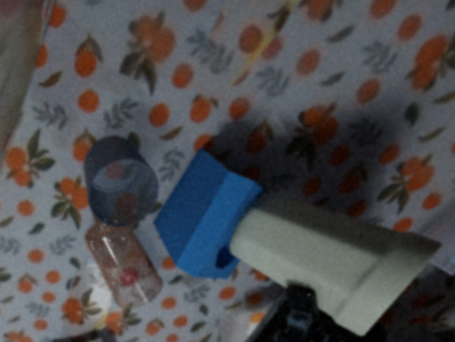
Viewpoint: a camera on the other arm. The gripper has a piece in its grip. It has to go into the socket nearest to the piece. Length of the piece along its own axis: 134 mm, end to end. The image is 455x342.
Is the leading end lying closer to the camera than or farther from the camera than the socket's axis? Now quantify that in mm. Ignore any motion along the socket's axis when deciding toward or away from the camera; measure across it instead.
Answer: Hard to tell from this view: somewhere between 23.0 mm closer and 1.0 mm closer. I'd look again from closer, or from another side.

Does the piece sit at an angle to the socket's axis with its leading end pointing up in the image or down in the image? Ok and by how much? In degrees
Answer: 0°

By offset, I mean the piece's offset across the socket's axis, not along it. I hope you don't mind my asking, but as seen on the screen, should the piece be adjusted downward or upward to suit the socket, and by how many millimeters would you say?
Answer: Downward, 18.1 mm

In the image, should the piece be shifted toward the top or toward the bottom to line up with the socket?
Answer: Toward the bottom

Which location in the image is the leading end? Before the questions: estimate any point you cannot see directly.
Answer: [249, 223]

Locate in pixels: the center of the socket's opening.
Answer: [237, 239]

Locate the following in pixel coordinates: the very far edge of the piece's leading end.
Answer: [257, 228]

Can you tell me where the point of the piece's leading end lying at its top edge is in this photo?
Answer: [269, 193]

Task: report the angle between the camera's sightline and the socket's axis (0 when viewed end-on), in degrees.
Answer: 73

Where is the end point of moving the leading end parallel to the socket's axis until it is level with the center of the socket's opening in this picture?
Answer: [246, 222]
